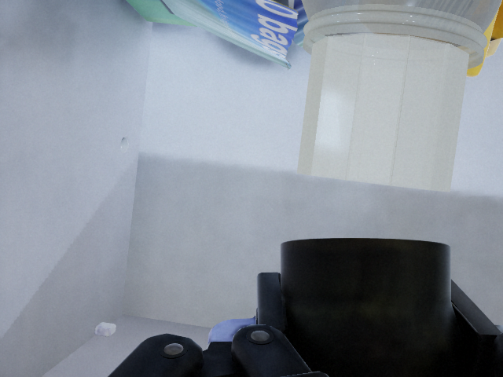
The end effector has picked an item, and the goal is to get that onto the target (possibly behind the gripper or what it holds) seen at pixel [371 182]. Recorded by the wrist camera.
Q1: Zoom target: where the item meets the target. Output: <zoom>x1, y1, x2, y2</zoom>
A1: <zoom>213, 87, 503, 377</zoom>
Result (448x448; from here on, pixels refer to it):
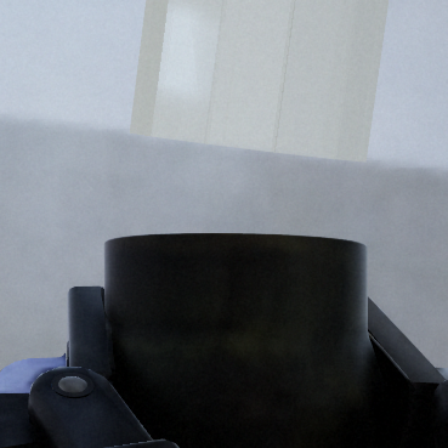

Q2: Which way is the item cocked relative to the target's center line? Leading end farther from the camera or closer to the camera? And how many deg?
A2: Farther, 12.4°

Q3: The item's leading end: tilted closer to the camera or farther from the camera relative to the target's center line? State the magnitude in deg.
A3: Farther, 12.4°
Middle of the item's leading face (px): [232, 243]
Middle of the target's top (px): [244, 146]
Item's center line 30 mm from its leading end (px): [234, 414]
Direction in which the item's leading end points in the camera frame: [0.02, -0.98, 0.18]
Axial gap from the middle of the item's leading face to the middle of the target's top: 17.9 mm
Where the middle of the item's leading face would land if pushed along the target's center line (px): [244, 146]
